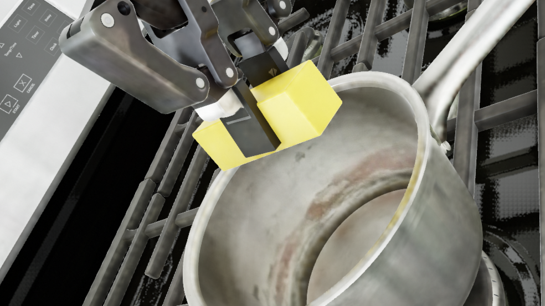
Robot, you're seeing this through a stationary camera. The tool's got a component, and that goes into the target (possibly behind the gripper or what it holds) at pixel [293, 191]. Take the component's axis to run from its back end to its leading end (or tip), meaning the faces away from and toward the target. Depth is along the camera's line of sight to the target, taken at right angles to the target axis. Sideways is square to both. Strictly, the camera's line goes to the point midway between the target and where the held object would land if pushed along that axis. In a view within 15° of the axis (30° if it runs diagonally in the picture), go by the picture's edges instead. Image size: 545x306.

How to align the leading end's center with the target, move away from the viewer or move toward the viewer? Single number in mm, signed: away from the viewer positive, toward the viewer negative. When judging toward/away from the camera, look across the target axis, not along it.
-23
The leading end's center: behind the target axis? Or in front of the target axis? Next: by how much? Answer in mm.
23 mm behind
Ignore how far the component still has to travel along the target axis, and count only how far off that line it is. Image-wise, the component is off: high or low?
High
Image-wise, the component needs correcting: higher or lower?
Lower
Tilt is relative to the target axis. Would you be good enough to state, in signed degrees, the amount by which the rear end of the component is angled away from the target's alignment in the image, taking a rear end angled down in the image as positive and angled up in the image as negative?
-9°
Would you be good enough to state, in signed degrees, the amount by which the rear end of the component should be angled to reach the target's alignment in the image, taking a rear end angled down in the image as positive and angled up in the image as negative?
+9°
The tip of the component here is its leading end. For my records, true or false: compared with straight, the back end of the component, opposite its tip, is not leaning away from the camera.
False
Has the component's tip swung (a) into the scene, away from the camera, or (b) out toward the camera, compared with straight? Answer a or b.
b
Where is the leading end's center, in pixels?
x=279, y=139
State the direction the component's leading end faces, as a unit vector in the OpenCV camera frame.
[0.60, 0.74, 0.29]
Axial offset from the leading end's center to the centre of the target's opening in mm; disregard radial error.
13 mm
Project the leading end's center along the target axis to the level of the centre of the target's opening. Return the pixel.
x=296, y=154
